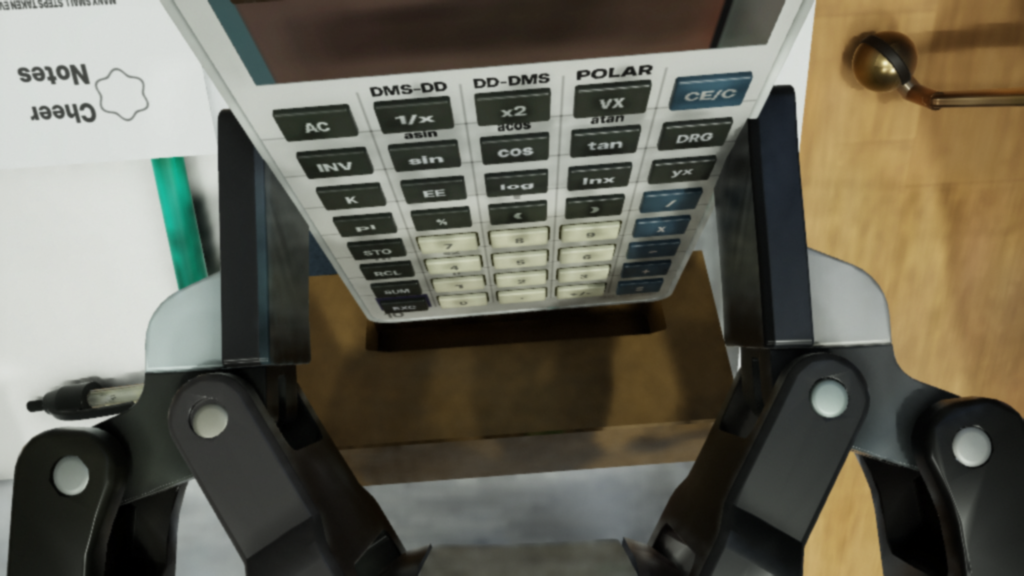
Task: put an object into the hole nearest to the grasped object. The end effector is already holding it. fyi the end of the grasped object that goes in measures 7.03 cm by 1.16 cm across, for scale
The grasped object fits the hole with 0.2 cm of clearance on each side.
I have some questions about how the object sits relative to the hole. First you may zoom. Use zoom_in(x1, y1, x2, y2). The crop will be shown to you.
zoom_in(170, 0, 720, 550)
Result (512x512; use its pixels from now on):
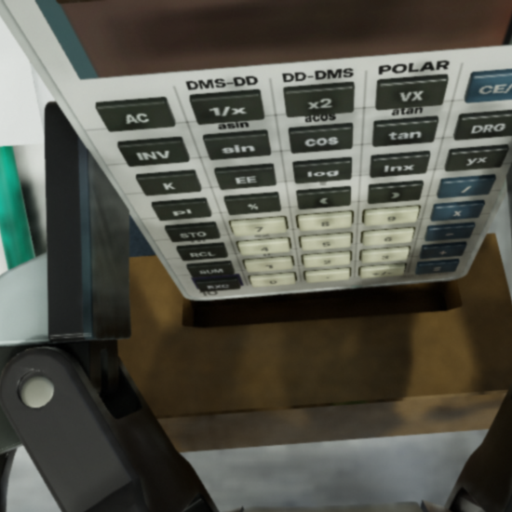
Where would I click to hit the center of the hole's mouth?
[321, 293]
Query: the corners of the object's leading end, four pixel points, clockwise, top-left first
[191, 262], [454, 241], [460, 280], [191, 302]
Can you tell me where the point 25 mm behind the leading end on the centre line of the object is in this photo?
[321, 232]
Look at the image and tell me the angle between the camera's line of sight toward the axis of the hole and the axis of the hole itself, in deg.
29.3
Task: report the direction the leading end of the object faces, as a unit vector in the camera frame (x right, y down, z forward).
[0.03, 0.35, 0.94]
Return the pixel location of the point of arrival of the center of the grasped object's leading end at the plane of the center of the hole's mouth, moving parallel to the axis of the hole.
[324, 294]
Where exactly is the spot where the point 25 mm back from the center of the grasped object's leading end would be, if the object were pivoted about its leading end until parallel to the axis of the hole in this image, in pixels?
[324, 214]
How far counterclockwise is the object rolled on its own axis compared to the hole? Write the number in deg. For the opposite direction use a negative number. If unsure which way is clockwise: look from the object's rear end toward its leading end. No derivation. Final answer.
-0.2
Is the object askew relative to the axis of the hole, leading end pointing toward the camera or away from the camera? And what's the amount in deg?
11.0° away
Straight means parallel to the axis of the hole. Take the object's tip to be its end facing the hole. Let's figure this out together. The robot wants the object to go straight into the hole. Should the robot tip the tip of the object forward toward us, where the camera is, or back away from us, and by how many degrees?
Forward toward us, 11.0 degrees.
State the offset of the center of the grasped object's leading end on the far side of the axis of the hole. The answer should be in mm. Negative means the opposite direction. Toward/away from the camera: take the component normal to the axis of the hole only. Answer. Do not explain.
-0.3
